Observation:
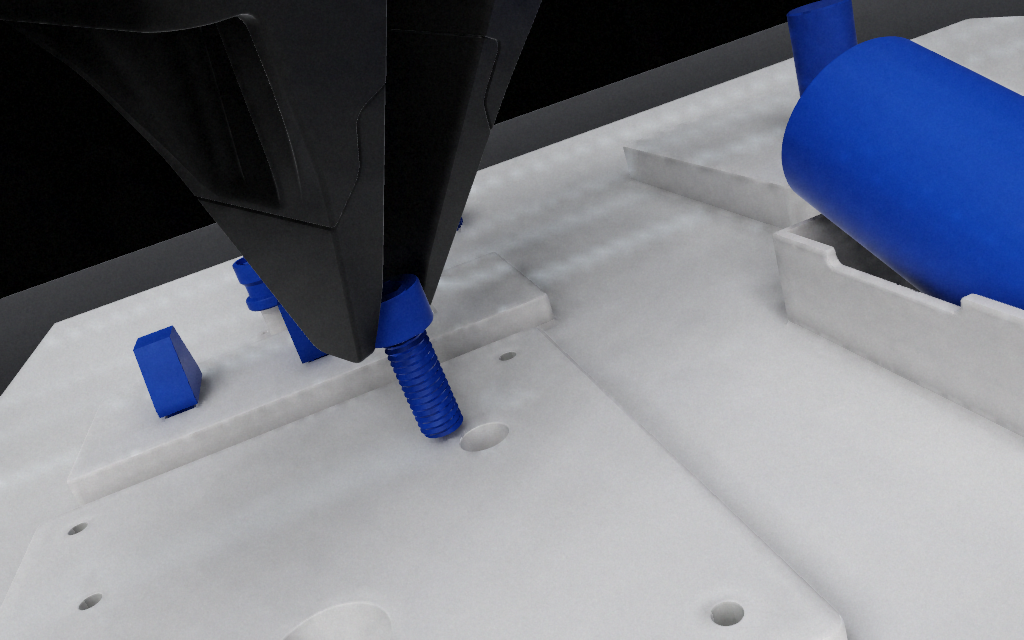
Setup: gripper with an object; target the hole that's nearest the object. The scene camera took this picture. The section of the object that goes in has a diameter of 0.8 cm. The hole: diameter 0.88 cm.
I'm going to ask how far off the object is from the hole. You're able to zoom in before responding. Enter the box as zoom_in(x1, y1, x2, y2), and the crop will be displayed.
zoom_in(340, 290, 560, 510)
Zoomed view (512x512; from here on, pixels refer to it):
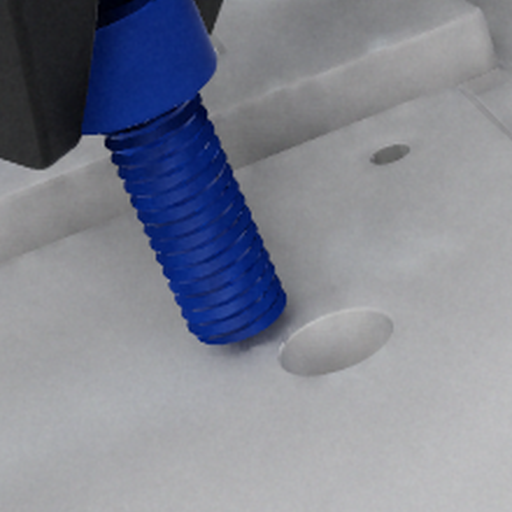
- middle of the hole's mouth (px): [335, 340]
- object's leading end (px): [239, 315]
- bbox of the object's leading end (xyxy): [190, 286, 287, 346]
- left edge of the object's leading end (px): [190, 336]
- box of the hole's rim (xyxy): [279, 308, 390, 373]
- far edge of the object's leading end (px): [232, 293]
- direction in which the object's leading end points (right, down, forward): [0.33, 0.87, 0.38]
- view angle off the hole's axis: 62 degrees
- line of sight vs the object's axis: 63 degrees
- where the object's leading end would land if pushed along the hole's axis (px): [245, 333]
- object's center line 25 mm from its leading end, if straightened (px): [132, 30]

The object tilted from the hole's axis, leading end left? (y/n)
no

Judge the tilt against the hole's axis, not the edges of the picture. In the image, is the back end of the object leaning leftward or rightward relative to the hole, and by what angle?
Leftward, 3°

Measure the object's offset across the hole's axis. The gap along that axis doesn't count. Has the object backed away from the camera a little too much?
Yes

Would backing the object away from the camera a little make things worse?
Yes
